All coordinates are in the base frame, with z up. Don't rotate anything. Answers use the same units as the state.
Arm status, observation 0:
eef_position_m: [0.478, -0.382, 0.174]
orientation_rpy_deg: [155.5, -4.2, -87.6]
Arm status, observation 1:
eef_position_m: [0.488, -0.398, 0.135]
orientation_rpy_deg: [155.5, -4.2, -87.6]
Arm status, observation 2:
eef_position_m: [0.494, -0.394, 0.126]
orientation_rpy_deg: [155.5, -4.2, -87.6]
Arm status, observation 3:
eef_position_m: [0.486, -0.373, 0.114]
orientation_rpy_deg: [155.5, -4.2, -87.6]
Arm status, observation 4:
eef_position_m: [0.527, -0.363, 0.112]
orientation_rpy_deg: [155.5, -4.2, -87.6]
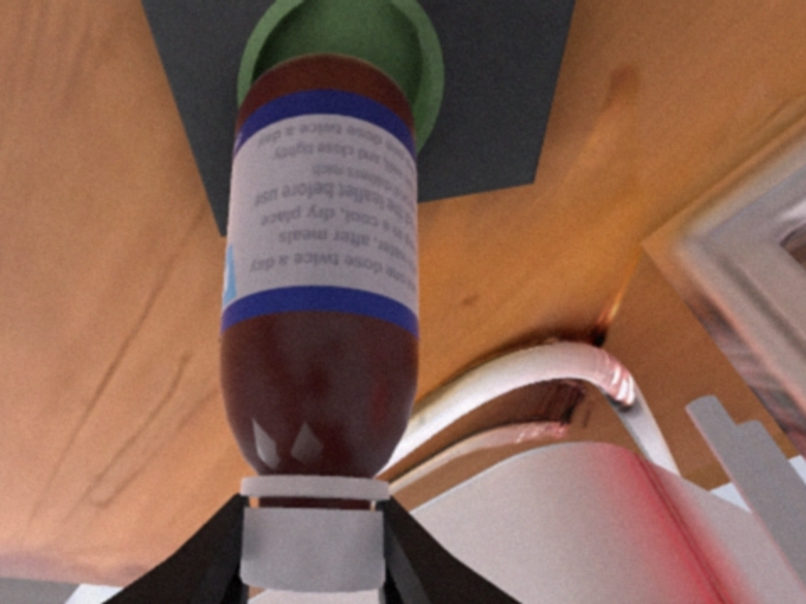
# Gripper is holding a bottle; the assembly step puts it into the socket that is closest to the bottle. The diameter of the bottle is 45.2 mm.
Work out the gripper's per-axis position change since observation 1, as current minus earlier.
[0.039, 0.035, -0.023]
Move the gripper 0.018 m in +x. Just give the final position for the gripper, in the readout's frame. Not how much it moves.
[0.545, -0.363, 0.112]
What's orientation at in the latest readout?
[155.5, -4.2, -87.6]
